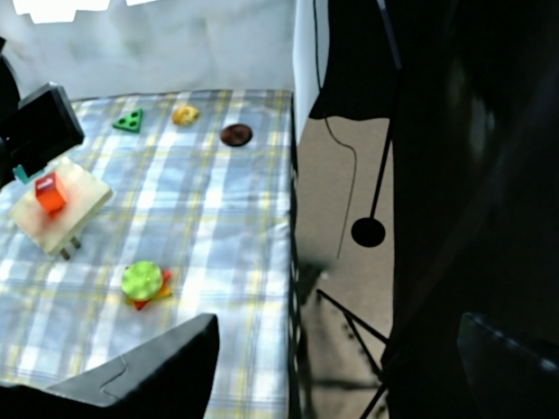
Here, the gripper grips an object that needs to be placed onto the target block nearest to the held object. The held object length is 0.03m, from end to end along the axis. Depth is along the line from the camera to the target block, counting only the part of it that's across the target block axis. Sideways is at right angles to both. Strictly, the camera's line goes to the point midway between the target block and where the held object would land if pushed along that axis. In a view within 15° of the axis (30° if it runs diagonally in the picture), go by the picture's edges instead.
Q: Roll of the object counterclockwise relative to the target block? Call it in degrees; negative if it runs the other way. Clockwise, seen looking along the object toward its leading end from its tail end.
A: 3

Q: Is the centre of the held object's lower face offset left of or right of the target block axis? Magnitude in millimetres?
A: 2 mm left

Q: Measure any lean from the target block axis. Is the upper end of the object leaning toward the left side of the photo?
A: Yes

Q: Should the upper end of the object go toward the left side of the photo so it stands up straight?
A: No
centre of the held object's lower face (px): (33, 170)
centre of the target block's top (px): (45, 183)
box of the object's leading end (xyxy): [23, 155, 45, 185]
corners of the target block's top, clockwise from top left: (34, 180), (55, 170), (56, 187), (34, 197)
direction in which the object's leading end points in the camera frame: [0.09, 0.48, 0.87]
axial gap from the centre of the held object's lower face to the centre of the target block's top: 27 mm
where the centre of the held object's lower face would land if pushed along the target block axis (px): (44, 186)
